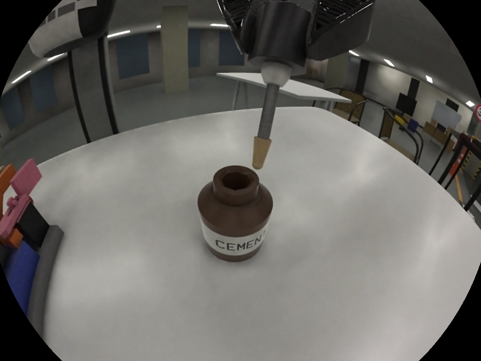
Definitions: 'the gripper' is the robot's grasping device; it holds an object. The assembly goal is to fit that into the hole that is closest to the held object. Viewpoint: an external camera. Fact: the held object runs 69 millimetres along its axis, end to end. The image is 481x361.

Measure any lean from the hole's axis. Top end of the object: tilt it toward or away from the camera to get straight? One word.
toward
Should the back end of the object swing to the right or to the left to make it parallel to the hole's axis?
Left
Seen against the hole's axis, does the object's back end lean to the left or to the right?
Right
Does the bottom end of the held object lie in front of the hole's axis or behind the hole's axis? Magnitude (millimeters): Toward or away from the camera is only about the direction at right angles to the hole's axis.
In front, 4.5 mm
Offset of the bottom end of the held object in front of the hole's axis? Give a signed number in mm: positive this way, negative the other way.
4.5
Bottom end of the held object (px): (256, 169)
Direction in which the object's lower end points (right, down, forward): [-0.17, 0.91, 0.37]
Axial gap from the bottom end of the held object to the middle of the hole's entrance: 9.3 mm
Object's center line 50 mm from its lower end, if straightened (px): (269, 40)
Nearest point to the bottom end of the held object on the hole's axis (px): (236, 161)
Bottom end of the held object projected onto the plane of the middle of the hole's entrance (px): (254, 185)
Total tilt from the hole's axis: 19 degrees
